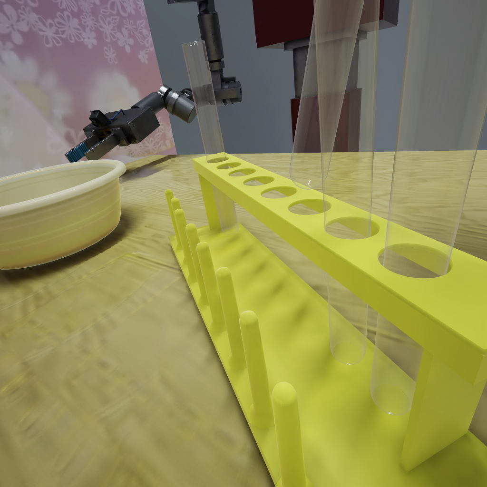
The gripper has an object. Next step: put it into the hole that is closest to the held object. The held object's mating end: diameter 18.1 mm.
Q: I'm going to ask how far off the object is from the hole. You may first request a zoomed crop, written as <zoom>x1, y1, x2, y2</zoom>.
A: <zoom>250, 80, 410, 240</zoom>
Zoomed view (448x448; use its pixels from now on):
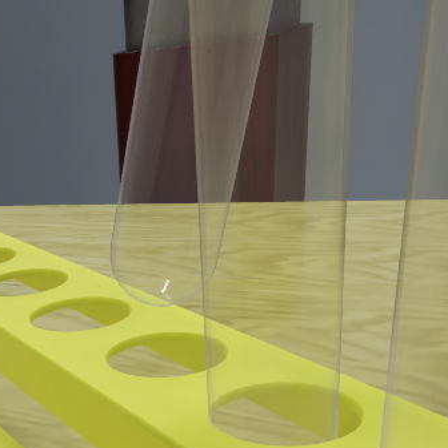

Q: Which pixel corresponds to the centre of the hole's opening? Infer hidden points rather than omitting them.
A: (165, 353)

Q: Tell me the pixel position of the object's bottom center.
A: (154, 304)

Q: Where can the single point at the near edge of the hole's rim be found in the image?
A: (166, 377)

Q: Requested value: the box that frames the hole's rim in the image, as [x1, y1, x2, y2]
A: [106, 332, 226, 377]

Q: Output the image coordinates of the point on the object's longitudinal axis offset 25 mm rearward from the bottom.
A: (181, 157)

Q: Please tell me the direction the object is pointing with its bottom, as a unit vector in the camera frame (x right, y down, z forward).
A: [-0.10, 0.91, 0.41]

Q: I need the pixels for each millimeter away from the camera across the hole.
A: 2.0

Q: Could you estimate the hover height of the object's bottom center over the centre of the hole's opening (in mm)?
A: 10.0 mm

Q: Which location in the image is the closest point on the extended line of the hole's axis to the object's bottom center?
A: (163, 301)

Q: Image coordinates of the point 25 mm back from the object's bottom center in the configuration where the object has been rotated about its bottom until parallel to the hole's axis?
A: (148, 159)

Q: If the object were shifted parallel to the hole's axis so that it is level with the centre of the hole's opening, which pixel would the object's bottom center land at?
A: (156, 357)

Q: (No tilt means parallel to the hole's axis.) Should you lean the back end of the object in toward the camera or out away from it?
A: toward

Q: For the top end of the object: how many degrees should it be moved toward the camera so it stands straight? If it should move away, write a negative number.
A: +6°

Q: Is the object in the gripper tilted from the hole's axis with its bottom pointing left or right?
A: left

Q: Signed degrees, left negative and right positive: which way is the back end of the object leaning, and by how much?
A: +12°

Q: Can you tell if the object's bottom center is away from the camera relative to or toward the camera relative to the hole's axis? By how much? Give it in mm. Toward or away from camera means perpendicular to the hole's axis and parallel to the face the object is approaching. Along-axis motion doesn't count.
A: toward, 1.5 mm
